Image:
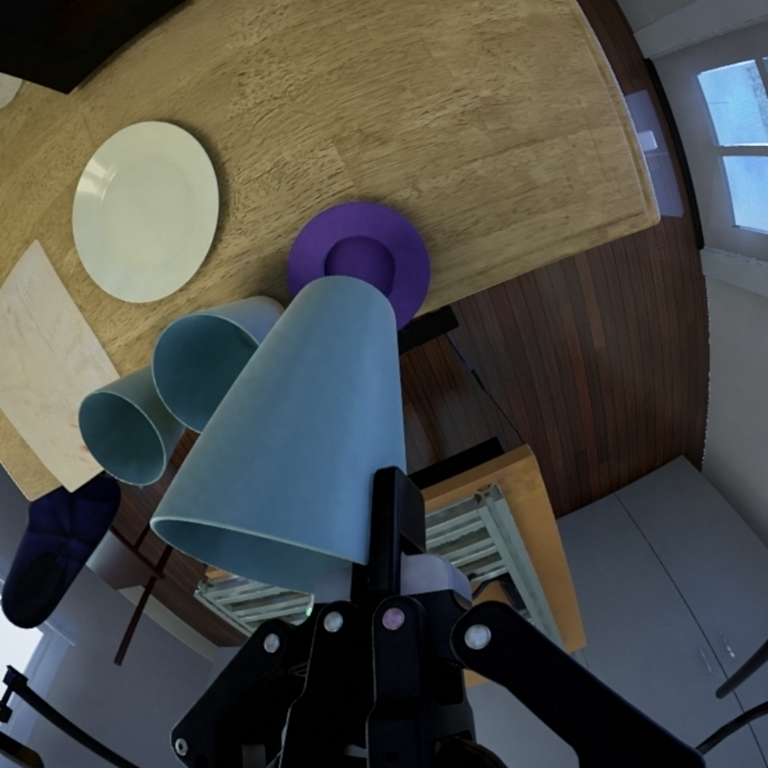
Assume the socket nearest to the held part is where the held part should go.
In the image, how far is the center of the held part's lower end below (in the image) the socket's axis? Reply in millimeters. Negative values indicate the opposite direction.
5.8

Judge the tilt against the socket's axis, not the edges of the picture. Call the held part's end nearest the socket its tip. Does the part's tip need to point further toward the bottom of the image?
Yes

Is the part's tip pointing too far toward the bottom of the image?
No

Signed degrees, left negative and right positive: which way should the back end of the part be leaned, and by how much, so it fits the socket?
+7.5°
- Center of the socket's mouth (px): (358, 273)
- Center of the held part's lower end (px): (344, 316)
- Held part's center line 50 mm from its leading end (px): (322, 391)
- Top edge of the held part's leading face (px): (337, 274)
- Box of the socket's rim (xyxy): [319, 235, 396, 310]
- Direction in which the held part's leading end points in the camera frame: [0.11, -0.75, 0.65]
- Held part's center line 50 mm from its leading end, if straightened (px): (334, 349)
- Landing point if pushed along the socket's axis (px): (355, 280)
